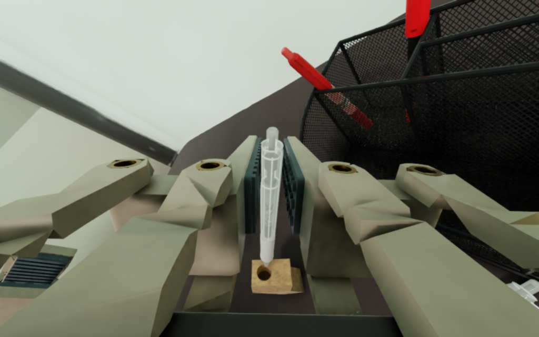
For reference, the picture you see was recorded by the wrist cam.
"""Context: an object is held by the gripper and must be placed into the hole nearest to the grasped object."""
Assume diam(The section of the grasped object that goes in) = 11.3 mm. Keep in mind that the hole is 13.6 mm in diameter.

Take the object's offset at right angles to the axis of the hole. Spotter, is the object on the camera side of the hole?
No
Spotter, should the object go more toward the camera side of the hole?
Yes
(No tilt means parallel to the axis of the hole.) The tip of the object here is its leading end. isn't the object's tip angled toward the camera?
yes
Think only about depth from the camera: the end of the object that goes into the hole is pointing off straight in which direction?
Toward the camera
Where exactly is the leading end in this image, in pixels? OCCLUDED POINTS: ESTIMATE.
[266, 264]
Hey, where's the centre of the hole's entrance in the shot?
[264, 272]
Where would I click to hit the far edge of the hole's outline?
[264, 264]
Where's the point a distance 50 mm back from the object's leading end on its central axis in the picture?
[267, 238]
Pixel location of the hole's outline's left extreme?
[256, 272]
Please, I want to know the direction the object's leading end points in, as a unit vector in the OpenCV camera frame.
[-0.03, 0.75, 0.67]
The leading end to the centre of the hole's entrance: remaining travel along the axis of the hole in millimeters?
Can't tell exactly at this size: roughly 0 to 8 mm. A closer look would settle it.
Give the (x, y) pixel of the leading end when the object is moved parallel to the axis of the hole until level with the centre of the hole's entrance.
[266, 264]
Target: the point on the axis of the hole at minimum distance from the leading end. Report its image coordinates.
[264, 271]
